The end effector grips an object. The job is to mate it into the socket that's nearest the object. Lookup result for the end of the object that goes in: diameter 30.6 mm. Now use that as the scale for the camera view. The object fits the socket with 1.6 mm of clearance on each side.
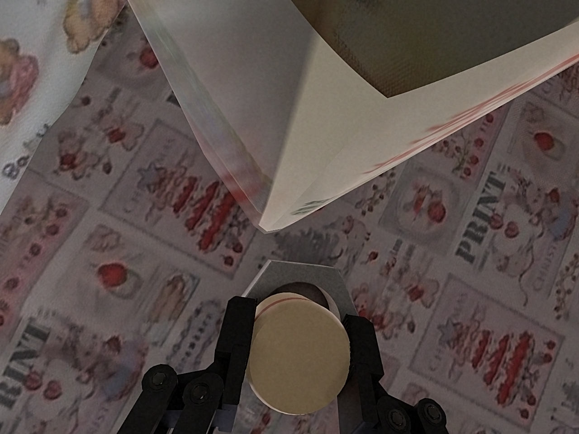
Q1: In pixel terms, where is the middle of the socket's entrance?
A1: x=299, y=325

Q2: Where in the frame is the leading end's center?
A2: x=286, y=333

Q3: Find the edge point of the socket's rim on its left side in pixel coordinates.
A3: x=255, y=326

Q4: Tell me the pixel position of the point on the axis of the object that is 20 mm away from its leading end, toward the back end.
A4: x=294, y=348

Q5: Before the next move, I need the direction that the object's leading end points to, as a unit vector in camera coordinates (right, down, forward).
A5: [-0.13, 0.13, 0.98]

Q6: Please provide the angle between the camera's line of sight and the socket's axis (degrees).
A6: 15

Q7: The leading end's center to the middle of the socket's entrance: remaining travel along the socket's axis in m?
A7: Can't tell exactly from nearly end-on: roughly 0.000 to 0.012 m. A side view would help.

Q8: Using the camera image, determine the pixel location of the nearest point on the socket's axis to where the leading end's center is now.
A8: x=301, y=328

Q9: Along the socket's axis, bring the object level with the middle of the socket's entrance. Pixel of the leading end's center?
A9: x=285, y=329

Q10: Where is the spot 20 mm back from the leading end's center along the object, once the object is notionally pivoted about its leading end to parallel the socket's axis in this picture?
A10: x=292, y=349

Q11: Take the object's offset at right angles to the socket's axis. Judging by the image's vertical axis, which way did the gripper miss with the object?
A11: Down

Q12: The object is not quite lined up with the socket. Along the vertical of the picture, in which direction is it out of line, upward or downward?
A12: Downward

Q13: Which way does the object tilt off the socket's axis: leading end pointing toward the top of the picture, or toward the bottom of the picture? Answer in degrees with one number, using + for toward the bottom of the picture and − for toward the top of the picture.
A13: 1
